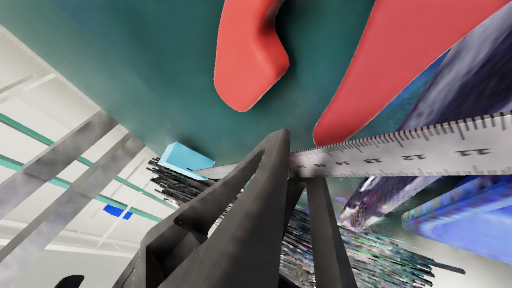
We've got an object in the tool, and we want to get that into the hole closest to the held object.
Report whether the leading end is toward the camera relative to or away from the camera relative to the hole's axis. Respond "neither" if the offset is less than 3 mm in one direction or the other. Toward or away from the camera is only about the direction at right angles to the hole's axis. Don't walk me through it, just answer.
toward
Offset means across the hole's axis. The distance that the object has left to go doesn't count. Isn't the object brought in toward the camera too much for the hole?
Yes
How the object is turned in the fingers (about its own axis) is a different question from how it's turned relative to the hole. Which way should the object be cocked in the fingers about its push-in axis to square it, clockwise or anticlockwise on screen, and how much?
clockwise, 9°
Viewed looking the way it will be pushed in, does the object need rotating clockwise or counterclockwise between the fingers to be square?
clockwise
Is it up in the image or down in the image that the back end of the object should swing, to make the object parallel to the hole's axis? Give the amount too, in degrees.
1 deg down
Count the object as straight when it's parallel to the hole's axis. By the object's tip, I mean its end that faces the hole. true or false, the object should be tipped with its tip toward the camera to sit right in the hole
true
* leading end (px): (201, 174)
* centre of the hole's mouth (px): (194, 171)
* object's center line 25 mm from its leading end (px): (207, 174)
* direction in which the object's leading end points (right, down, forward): [-0.57, 0.18, 0.80]
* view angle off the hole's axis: 24 deg
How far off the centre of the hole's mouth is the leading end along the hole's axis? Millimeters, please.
Can't tell exactly at this size: probably 20 to 49 mm. A closer look would help.
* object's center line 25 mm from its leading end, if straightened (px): (210, 174)
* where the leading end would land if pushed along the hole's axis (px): (189, 175)
